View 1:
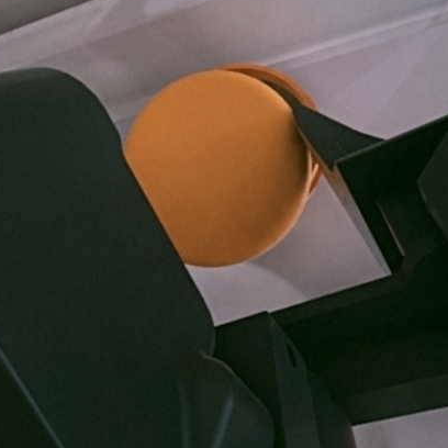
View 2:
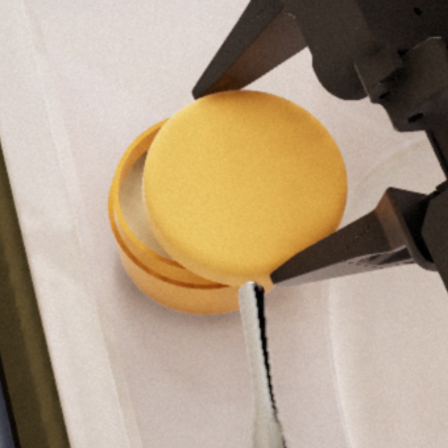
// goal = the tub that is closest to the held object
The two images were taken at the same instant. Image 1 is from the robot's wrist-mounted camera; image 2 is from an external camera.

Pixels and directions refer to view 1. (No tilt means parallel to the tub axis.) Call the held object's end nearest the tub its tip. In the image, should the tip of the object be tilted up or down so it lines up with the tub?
down

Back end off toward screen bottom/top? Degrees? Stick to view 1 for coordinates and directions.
Toward screen bottom, 4°

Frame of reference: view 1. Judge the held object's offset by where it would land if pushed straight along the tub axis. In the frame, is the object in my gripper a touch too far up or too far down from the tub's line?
down

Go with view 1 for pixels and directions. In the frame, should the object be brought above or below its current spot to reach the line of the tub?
Above

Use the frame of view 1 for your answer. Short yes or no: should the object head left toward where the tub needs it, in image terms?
No

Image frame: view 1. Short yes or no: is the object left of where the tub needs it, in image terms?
Yes

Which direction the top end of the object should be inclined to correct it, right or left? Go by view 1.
It should be inclined to the right.
